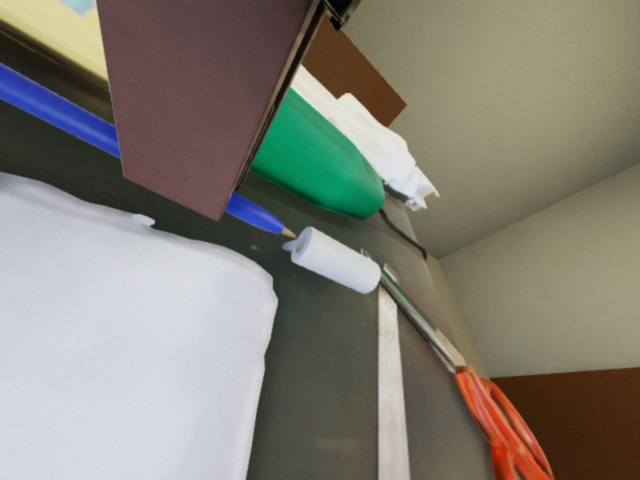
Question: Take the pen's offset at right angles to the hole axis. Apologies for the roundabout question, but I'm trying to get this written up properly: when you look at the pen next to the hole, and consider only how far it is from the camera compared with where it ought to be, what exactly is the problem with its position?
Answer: It's too far from the camera
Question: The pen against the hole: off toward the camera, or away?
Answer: away
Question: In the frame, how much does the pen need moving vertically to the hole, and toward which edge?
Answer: 1.6 mm, toward the bottom edge
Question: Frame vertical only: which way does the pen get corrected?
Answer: Toward the bottom
